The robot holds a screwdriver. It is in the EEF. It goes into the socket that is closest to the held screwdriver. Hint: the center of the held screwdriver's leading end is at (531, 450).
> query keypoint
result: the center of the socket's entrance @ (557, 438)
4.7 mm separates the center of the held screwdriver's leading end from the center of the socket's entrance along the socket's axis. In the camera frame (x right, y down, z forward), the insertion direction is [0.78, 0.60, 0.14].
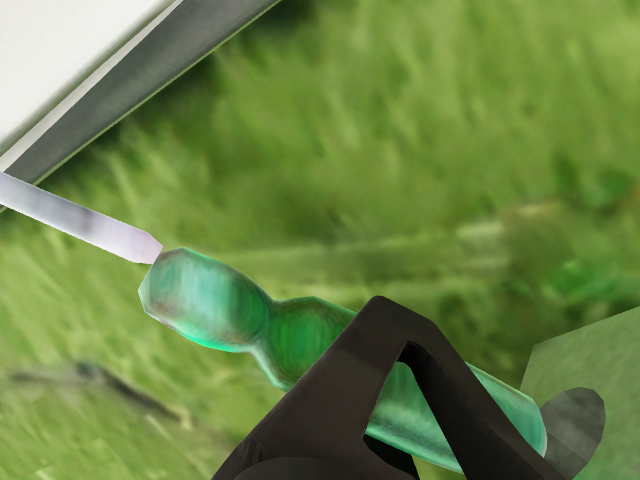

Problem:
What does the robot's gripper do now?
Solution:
Swing the screwdriver's tail end 11° up in the image, pivoting on its leading end. Move the screwdriver 5.2 mm up in the image and 2.8 mm away from the camera. Then guide it straight in.
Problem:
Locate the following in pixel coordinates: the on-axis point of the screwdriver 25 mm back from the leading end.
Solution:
(424, 402)
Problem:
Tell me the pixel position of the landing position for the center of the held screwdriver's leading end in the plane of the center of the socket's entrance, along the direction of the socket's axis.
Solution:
(548, 463)
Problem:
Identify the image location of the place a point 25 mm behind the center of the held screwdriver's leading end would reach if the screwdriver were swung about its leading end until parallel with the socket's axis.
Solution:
(436, 379)
